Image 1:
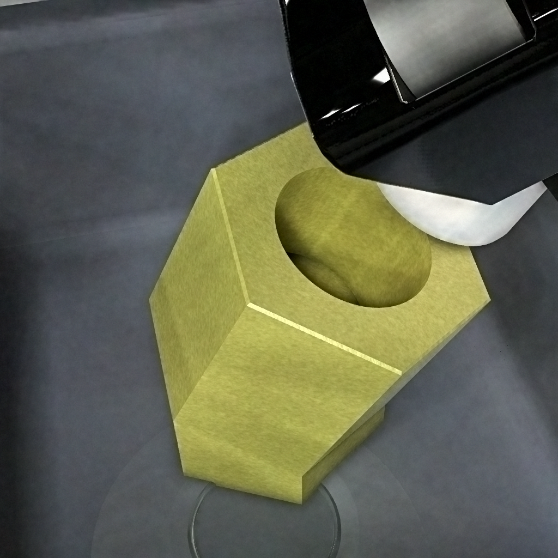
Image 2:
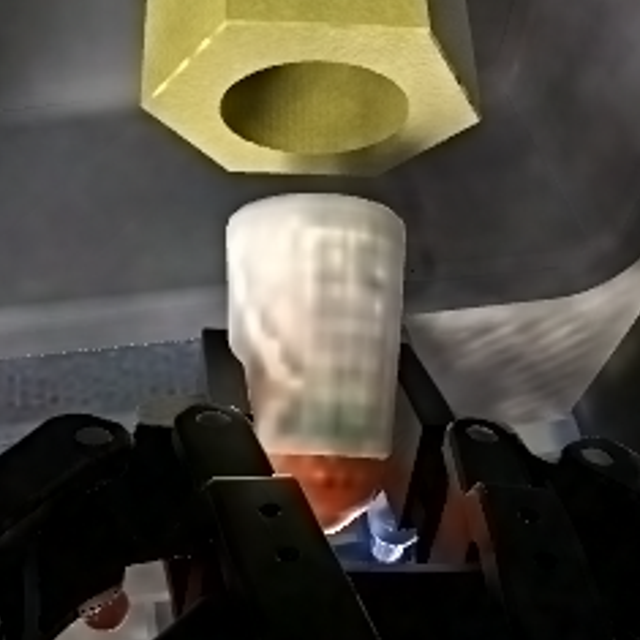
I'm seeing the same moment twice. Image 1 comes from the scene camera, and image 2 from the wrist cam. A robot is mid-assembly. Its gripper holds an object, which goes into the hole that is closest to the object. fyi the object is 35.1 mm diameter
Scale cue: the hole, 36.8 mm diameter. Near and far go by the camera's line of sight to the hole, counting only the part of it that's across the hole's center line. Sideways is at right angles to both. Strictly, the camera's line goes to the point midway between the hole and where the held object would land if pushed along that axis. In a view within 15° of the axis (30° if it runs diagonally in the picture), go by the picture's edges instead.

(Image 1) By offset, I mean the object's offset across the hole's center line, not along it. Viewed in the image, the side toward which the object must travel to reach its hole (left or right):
Left

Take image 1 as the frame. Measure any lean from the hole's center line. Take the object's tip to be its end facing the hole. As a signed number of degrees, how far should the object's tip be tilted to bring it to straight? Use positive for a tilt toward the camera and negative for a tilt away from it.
-2°

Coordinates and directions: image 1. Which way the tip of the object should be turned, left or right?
It should be turned to the right.

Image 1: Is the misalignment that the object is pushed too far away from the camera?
Yes
